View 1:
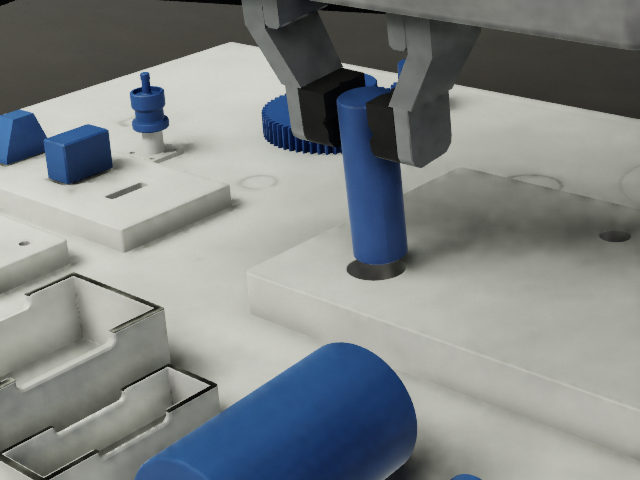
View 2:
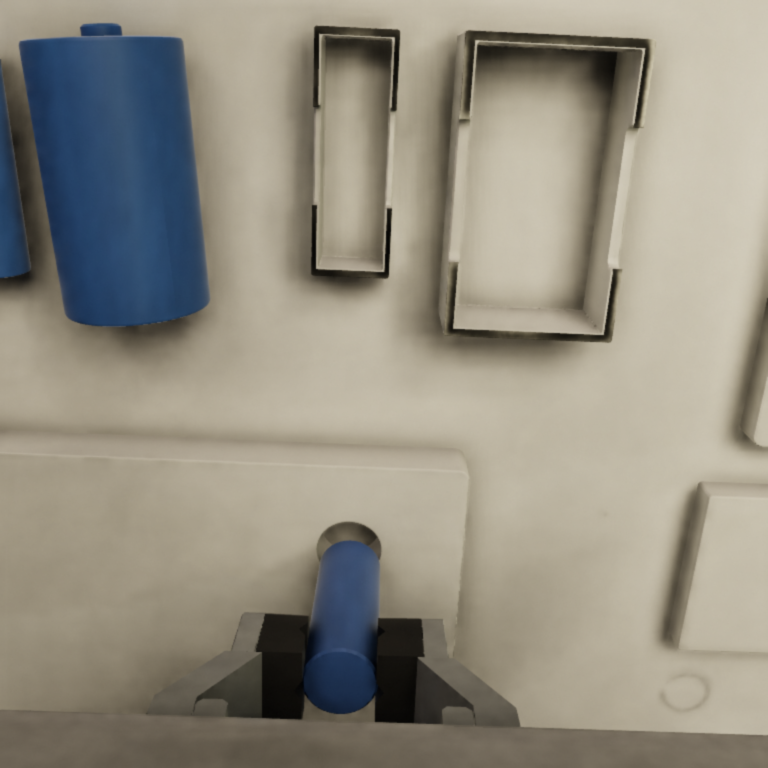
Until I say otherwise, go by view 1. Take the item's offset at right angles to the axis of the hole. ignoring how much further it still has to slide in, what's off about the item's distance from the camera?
it's too far

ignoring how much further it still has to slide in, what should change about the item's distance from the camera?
make it closer

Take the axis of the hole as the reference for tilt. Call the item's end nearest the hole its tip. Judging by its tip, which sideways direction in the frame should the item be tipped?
Left

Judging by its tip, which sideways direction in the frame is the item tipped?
Right

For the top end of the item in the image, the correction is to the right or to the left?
right

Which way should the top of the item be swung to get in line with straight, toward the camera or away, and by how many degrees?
Away from the camera, 4°

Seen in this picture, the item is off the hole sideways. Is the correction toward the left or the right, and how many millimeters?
Toward the left, 1 mm

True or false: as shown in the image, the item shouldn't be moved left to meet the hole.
False
